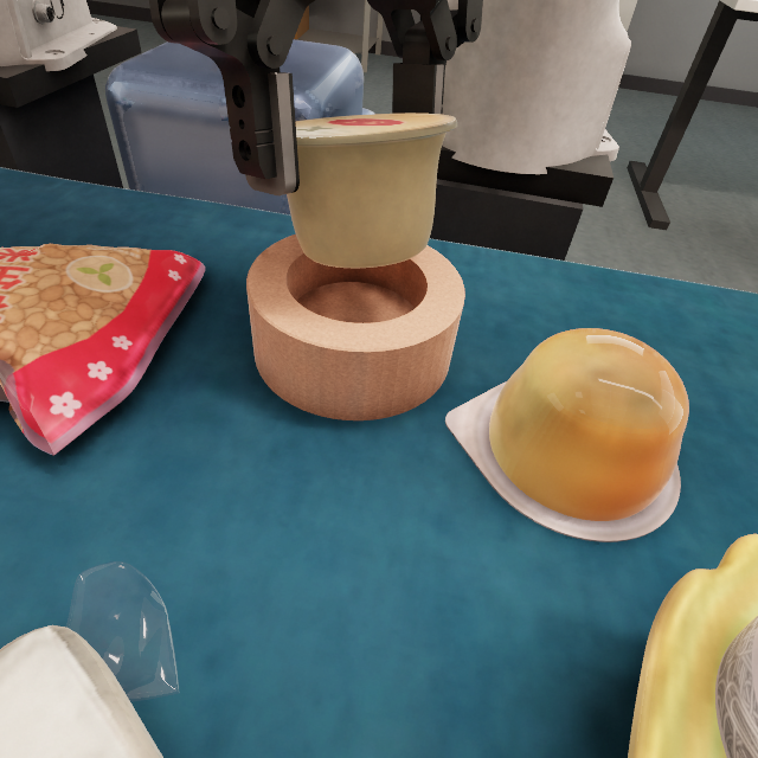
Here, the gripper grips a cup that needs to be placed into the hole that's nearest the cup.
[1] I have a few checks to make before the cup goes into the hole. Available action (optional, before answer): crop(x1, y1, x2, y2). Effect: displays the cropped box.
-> crop(220, 100, 550, 430)
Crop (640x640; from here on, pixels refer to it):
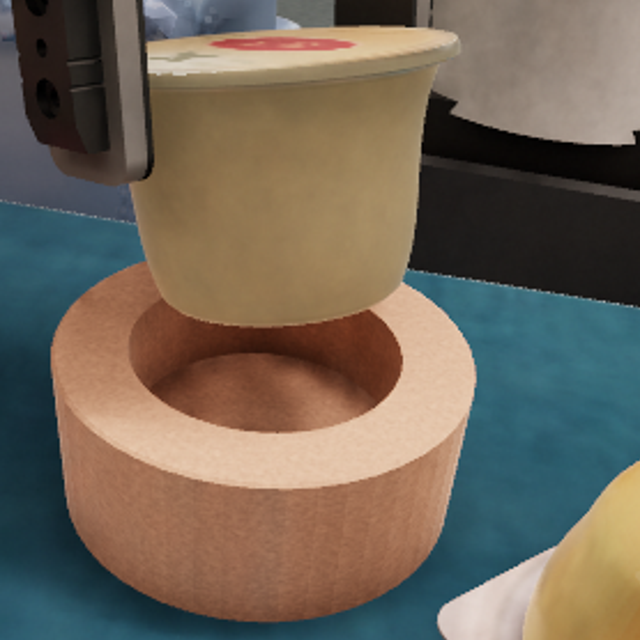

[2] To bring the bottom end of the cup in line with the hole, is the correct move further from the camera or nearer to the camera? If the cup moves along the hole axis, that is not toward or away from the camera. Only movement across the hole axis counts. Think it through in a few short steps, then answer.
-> Bottom at (282, 289), hole at (266, 347)
Gap along the axis ≈ 13.2 mm
Pushed straight in, it lands at (279, 339)
Its miss has a component of 9.5 px further from the camera
Scale that way ≈ 2.4 px/mm
Offset = 9.5 / 2.4 = 4.0 mm
=> nearer

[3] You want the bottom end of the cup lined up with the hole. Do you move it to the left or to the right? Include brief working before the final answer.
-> Bottom at (282, 289), hole at (266, 347)
Gap along the axis ≈ 13.2 mm
Pushed straight in, it lands at (279, 339)
Its miss has a component of 11.9 px to the right
Scale that way ≈ 4.3 px/mm
Offset = 11.9 / 4.3 = 2.8 mm
=> left

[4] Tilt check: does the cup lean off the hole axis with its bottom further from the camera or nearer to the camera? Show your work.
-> If it were straight, the cup would be seen about 59° from end-on
It's seen about 73° from end-on
Its tail end leans 73 - 59 = 14° further from the camera, so its bottom points nearer to the camera
=> nearer

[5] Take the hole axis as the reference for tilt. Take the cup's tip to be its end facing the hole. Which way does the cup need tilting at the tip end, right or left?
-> Left

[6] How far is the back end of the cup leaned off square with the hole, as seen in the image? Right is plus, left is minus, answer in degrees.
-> -8°
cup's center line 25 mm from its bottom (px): (274, 174)
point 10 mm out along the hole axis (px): (268, 310)
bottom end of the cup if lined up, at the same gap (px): (269, 297)
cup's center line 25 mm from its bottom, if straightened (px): (289, 184)
